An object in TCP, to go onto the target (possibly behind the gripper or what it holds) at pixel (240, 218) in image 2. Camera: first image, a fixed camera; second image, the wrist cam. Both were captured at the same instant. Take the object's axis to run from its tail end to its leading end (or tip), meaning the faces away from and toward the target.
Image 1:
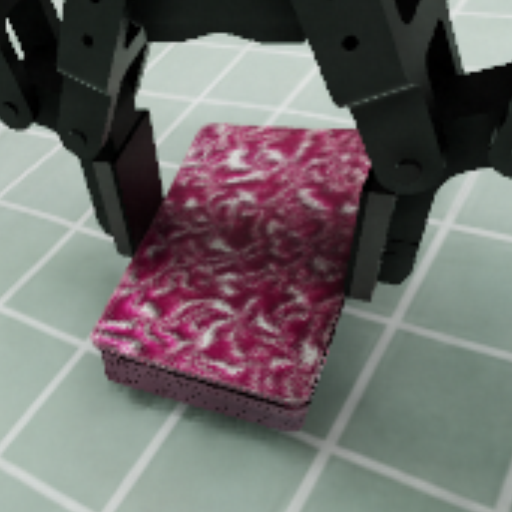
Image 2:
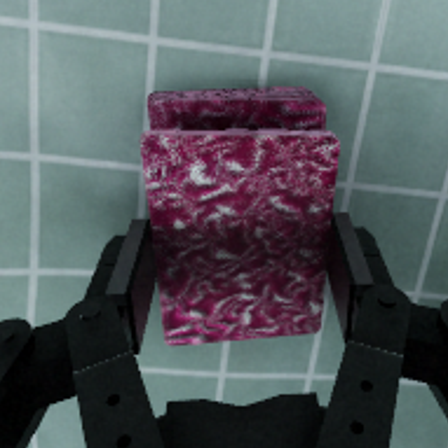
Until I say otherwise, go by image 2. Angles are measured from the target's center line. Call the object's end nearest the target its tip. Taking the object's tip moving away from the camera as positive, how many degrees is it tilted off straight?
-9.6°

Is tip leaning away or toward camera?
toward

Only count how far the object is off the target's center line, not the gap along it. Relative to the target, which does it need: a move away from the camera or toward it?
toward

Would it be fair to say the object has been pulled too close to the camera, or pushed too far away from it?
pushed

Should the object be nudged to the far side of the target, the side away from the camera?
No
